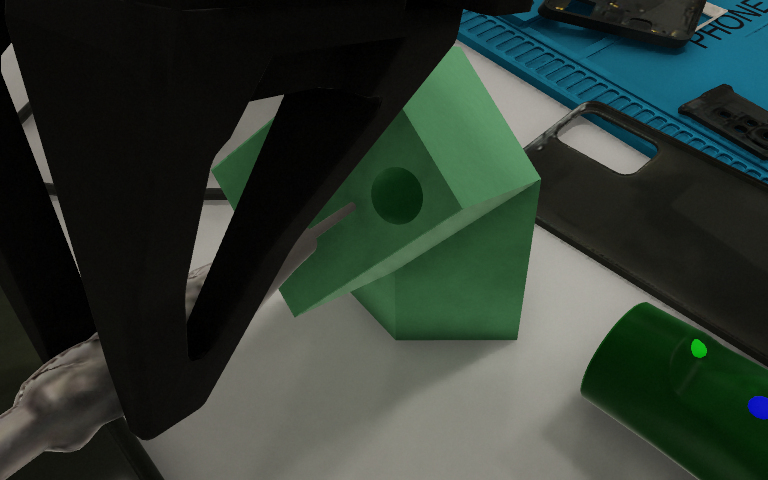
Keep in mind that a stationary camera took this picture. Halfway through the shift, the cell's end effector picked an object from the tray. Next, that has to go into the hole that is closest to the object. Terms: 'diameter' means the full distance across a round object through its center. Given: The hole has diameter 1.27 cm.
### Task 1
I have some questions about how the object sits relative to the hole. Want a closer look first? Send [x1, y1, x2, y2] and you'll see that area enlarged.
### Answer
[270, 60, 470, 260]
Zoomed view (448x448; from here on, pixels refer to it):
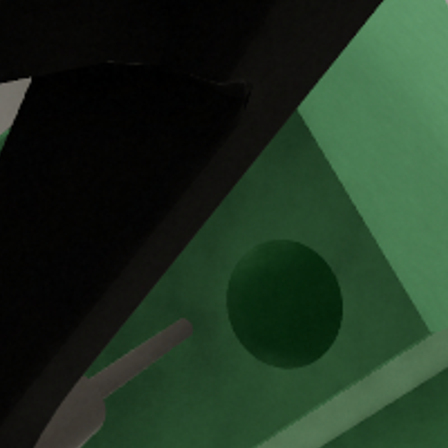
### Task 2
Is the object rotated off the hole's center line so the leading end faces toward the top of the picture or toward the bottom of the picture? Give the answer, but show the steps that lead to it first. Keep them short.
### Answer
Leading end at (184,327)
20 mm back along its center line: (64,411)
If it were straight, that would be at (74,359)
The difference has a component of 46.9 px toward the bottom of the picture
At about 10.97 px/mm, that's 46.9 / 10.97 = 4.3 mm
Its back end leans asin(4.3 / 20) = 12° that way, so its leading end points toward the top of the picture
=> Up
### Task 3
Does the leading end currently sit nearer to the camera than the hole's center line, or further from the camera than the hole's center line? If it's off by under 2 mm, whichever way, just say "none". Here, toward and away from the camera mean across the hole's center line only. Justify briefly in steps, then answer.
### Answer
Leading end at (184,327), hole at (283,304)
Gap along the axis ≈ 1.1 mm
Pushed straight in, it lands at (190,326)
Its miss has a component of 96.0 px further from the camera
Scale that way ≈ 8.78 px/mm
Offset = 96.0 / 8.78 = 10.9 mm
=> Further
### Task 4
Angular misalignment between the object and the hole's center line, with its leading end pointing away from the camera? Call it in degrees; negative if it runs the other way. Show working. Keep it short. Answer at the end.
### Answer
Leading end at (184,327)
20 mm back along its center line: (64,411)
If it were straight, that would be at (74,359)
The difference has a component of 29.0 px further from the camera
At about 8.99 px/mm, that's 29.0 / 8.99 = 3.2 mm
Its back end leans asin(3.2 / 20) = 9° that way, so its leading end points nearer to the camera
=> -9
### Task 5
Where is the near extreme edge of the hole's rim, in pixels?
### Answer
(340,288)
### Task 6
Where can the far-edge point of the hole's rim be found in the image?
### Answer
(229,320)
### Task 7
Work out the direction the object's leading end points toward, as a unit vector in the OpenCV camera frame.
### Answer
[0.53, -0.41, 0.74]
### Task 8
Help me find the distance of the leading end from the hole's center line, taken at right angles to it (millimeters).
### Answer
10.9 mm
